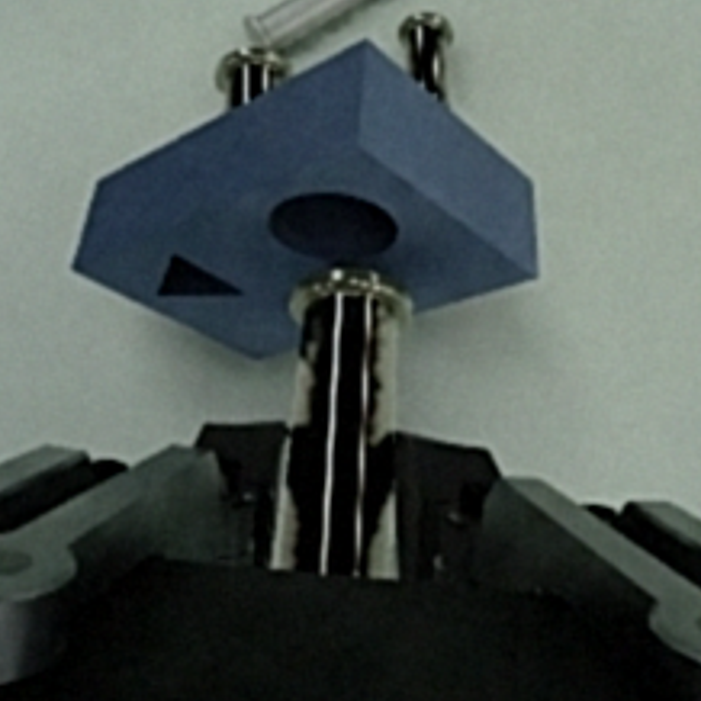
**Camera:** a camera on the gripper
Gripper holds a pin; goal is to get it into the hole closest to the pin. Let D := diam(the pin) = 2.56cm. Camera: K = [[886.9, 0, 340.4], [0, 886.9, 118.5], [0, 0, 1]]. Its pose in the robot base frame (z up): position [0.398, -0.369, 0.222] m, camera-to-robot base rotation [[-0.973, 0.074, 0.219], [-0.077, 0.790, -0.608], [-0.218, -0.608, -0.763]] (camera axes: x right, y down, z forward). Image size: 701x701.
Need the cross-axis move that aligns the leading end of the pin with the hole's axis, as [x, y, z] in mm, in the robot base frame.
[1.8, 0.0, 13.8]

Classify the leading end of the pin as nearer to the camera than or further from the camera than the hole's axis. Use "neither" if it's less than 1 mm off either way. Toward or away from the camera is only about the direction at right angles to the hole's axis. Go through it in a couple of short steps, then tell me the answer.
Leading end at [351, 298], hole at [332, 228]
Gap along the axis ≈ 9.2 mm
Pushed straight in, it lands at [354, 260]
Its miss has a component of 29.8 px further from the camera
Scale that way ≈ 2.32 px/mm
Offset = 29.8 / 2.32 = 12.8 mm
So: Further

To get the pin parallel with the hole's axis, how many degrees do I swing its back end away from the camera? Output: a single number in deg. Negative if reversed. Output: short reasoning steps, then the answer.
If it were straight, the pin would be seen about 64° from end-on
It's seen about 59° from end-on
Its back end leans 64 - 59 = 5° nearer to the camera, so its leading end points further from the camera
So: 5

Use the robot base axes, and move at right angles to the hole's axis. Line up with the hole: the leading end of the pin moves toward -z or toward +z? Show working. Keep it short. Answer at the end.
Move to the right ≈ -5.3 mm, along [-0.97, 0.00, -0.26]
Move further from the camera ≈ -12.8 mm, along [0.26, 0.00, -0.97]
z: -5.3 × -0.26 + -12.8 × -0.97 = 13.8 mm
So: +z

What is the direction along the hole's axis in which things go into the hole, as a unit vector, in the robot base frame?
[0.00, -1.00, 0.00]

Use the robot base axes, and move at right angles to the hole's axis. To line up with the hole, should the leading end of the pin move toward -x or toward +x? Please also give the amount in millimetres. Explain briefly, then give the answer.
Move to the right ≈ -5.3 mm, along [-0.97, 0.00, -0.26]
Move further from the camera ≈ -12.8 mm, along [0.26, 0.00, -0.97]
x: -5.3 × -0.97 + -12.8 × 0.26 = 1.8 mm
So: 1.8 mm +x

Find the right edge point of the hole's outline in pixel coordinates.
[397, 234]

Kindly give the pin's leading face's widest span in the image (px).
120

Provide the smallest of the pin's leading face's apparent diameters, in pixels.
63

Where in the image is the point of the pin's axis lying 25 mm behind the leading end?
[344, 411]

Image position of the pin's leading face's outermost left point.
[291, 293]

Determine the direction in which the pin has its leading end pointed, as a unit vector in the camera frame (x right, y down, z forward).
[0.07, -0.74, 0.67]

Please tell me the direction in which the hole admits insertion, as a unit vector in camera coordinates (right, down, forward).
[0.08, -0.79, 0.61]
